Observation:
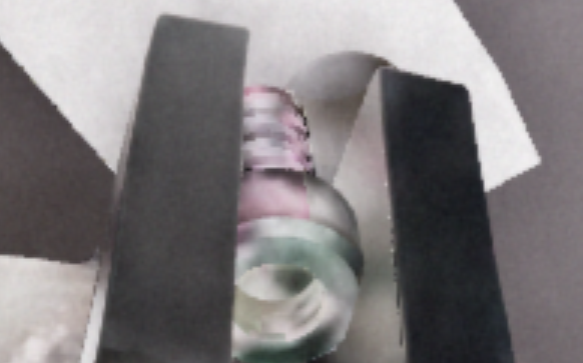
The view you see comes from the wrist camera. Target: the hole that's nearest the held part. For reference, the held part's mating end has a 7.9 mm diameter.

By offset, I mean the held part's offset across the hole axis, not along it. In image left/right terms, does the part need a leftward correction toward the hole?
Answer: No

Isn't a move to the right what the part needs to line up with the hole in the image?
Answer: Yes

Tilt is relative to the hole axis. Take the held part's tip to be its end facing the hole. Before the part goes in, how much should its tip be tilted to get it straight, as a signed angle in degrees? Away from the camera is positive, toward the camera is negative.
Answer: -3°

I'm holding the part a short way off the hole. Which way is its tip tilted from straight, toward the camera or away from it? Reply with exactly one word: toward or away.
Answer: away

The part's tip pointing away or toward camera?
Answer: away
